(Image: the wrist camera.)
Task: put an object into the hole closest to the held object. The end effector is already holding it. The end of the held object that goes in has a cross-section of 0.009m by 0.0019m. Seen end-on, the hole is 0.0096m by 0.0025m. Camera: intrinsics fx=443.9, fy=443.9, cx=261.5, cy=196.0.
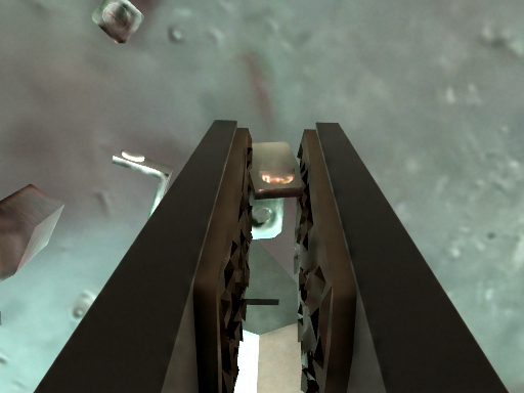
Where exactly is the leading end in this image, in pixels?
[259, 235]

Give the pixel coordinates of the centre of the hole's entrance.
[257, 301]

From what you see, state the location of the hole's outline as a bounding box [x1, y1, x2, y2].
[234, 298, 279, 305]

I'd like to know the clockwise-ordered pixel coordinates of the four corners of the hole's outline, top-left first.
[234, 298], [279, 299], [279, 305], [234, 304]

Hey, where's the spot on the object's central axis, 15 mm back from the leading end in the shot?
[263, 177]

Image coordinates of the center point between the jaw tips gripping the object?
[274, 191]

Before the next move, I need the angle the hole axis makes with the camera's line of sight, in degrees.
60

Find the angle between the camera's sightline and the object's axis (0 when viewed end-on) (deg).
49

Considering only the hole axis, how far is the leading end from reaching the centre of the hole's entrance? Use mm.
13.9 mm

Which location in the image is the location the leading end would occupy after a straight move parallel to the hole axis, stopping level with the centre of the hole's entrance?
[256, 294]

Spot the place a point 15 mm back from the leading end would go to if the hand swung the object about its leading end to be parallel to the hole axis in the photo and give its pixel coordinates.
[262, 166]

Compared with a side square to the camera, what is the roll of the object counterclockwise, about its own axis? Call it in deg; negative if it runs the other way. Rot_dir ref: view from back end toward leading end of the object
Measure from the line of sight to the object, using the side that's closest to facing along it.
13

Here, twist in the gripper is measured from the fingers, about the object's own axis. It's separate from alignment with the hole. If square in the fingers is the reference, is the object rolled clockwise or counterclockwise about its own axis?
Counterclockwise

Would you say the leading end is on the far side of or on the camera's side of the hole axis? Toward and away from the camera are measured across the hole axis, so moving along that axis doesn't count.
Far side

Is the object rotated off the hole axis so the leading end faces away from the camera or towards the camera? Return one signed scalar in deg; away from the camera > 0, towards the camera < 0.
20

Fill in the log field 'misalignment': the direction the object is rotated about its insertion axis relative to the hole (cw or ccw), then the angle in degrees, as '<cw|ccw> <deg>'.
ccw 9

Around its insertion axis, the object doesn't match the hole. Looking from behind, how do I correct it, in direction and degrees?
Clockwise by 9°
